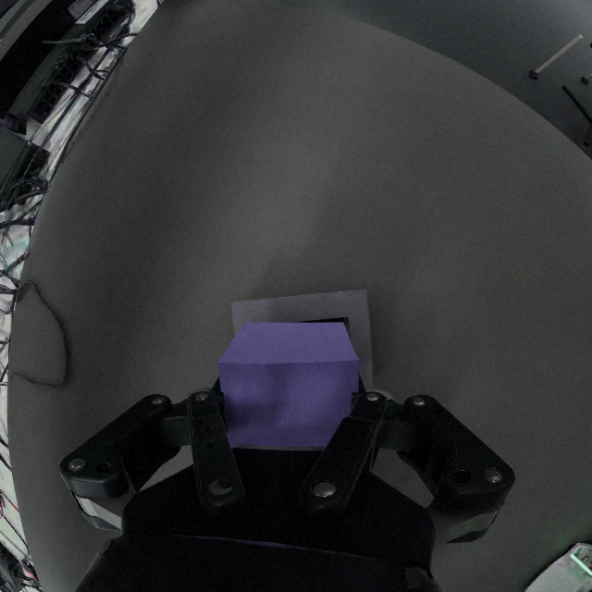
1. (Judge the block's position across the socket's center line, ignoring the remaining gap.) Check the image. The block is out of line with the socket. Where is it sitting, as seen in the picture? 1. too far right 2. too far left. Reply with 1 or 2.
2
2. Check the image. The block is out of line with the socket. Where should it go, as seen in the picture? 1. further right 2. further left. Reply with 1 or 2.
1
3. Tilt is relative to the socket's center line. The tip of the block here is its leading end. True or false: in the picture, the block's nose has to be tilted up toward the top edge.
False
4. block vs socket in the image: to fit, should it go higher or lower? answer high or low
low
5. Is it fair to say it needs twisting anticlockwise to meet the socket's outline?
Yes
